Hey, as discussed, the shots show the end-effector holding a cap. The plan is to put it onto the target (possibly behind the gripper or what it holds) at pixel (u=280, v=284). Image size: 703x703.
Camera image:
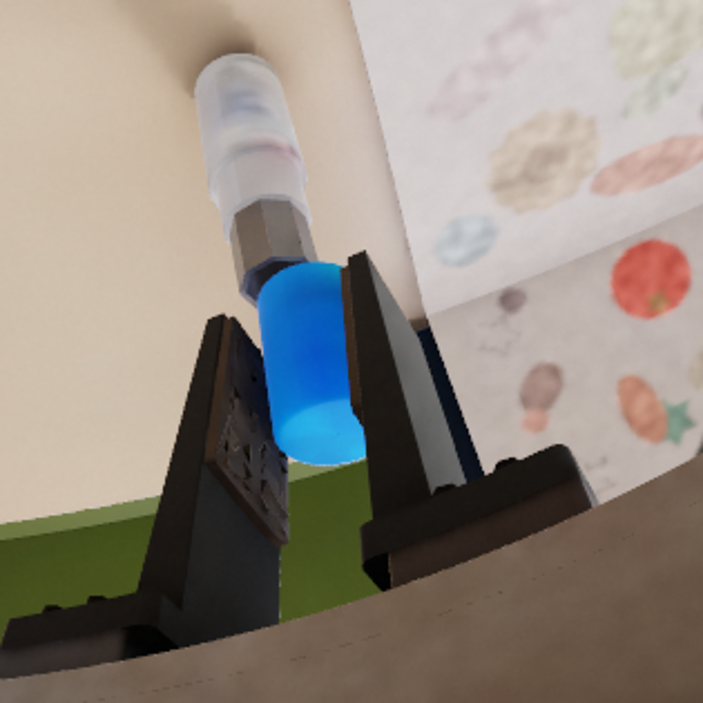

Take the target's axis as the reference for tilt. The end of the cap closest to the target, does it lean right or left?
It leans right.
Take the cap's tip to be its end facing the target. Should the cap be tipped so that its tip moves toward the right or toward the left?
Its tip should move toward the left.
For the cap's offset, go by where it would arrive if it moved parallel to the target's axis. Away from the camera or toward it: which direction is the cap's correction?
Toward the camera.
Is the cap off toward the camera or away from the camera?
away from the camera
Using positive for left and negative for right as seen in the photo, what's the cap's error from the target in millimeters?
-5.7 mm
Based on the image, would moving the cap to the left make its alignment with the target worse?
No
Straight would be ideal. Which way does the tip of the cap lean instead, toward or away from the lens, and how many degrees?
Away from the lens, 3°
